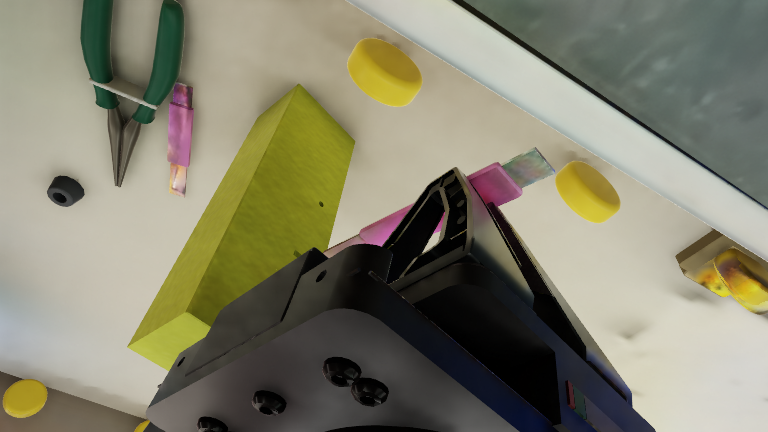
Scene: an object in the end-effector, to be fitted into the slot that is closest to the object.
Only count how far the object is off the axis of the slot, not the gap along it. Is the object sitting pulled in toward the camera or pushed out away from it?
Pushed out away from the camera, 2 mm.
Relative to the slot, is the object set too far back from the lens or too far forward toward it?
Too far back from the lens, 2 mm.
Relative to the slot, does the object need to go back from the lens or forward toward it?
Forward toward the lens, 2 mm.
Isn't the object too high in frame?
No
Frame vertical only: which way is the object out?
Toward the bottom
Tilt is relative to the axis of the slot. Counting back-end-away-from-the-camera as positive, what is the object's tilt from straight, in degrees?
-12 degrees
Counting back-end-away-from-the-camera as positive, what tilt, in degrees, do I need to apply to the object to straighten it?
12 degrees
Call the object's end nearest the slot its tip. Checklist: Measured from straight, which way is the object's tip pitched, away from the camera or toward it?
The tip is pitched 12° away from the camera.
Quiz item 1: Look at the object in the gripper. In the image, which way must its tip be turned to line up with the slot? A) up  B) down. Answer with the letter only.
B
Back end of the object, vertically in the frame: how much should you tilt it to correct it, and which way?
2°, up
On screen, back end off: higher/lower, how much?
Lower, 2°
